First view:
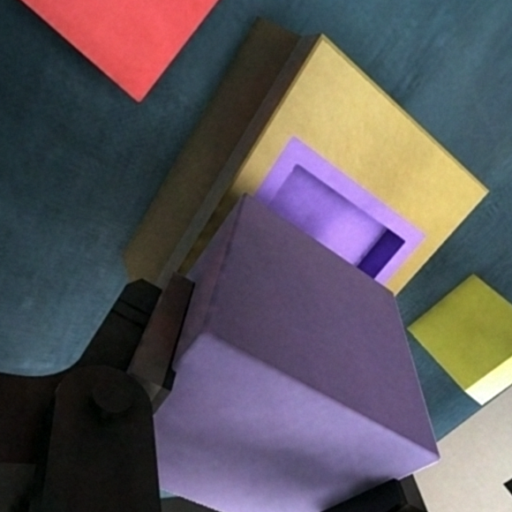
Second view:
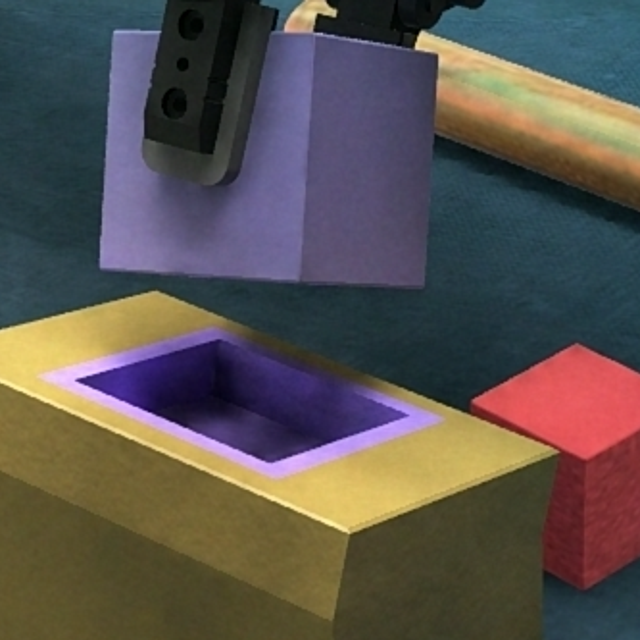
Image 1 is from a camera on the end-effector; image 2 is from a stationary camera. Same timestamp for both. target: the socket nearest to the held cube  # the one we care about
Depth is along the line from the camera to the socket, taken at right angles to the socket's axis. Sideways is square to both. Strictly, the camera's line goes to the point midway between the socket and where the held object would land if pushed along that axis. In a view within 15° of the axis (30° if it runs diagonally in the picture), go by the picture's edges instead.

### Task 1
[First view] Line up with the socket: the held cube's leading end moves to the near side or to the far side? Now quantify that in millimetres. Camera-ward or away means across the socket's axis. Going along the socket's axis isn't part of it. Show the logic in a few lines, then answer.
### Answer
The first view: leading end at [270, 303], socket at [309, 267]
The second view: leading end at [262, 279], socket at [243, 398]
Let g be the gap along the axis, d the offset away from the first view's camera, and s the offset to the right in the first view
s ≈ -16.6 mm
In the first view it looks 2.5 mm out along the axis: 0.55 g + 0.83 d + 0.09 s = 2.5
In the second view it looks 25.2 mm out along the axis: 0.94 g - 0.16 d - 0.3 s = 25.2
Solving: g = 20.1 mm, d = -8.5 mm
=> 8.5 mm to the far side
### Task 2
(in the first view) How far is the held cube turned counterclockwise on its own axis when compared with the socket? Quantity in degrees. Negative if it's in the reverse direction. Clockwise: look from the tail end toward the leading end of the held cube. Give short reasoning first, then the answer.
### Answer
Across its leading end, its midline runs from [196, 259] to [334, 341]
Matched to the socket, that would run from [197, 259] to [333, 342]
So it's rolled about 1° counterclockwise
=> 1
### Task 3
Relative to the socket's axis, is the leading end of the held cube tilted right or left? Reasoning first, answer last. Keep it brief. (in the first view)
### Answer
Leading end at [270, 303]
50 mm back along its center line: [251, 462]
If it were straight, that would be at [327, 442]
The difference has a component of 77.4 px left
At about 5.06 px/mm, that's 77.4 / 5.06 = 15.3 mm
Its tail end leans asin(15.3 / 50) = 18° that way, so its leading end points right
=> Right
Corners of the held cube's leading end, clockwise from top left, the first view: [244, 190], [394, 292], [287, 380], [159, 313]
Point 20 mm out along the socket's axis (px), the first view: [329, 296]
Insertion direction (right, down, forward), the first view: [-0.19, -0.53, 0.82]
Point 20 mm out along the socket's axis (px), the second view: [259, 307]
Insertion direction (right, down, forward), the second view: [-0.15, 0.93, 0.34]
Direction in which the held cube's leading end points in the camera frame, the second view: [-0.06, 1.00, 0.05]
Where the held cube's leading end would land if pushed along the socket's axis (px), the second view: [247, 368]
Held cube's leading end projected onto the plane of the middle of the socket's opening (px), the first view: [257, 271]
